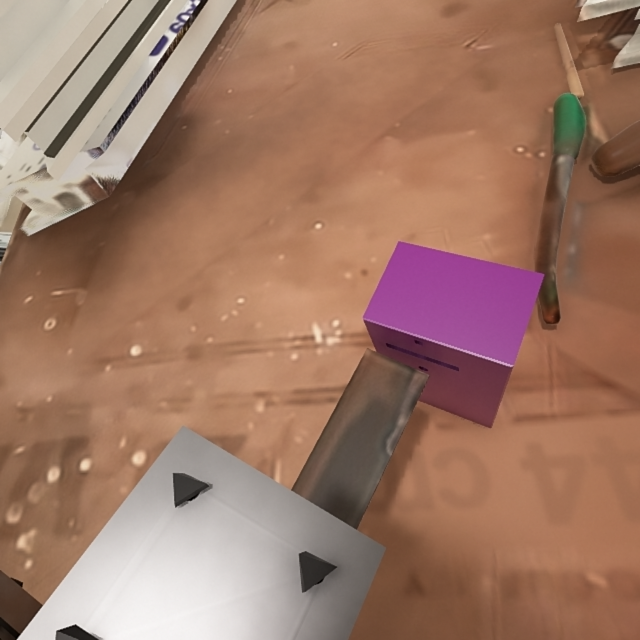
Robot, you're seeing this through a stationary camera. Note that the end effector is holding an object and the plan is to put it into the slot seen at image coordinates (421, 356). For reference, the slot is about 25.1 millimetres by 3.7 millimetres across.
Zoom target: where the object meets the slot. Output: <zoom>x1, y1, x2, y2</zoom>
<zoom>250, 270, 510, 530</zoom>
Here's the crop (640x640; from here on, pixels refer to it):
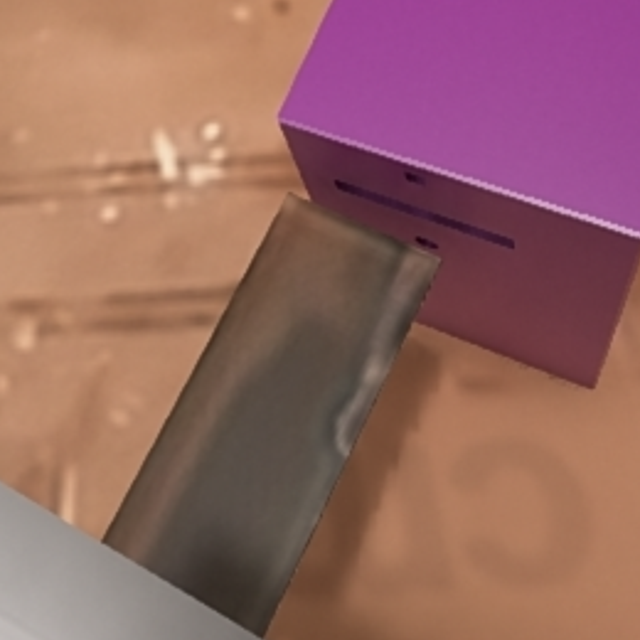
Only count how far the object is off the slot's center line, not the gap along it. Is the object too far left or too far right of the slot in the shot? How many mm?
Left, 6.5 mm
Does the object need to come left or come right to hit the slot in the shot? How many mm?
Right, 6.5 mm
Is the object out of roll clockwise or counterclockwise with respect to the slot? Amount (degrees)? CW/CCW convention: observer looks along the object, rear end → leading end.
clockwise, 3.6°
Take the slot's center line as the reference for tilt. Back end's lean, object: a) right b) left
b
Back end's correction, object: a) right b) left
a
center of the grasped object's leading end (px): (363, 225)
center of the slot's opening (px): (421, 213)
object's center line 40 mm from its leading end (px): (226, 496)
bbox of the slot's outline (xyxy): [333, 178, 514, 249]
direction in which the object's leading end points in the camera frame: [0.48, -0.82, 0.30]
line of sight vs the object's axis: 72.6°
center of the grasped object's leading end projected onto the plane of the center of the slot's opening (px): (374, 200)
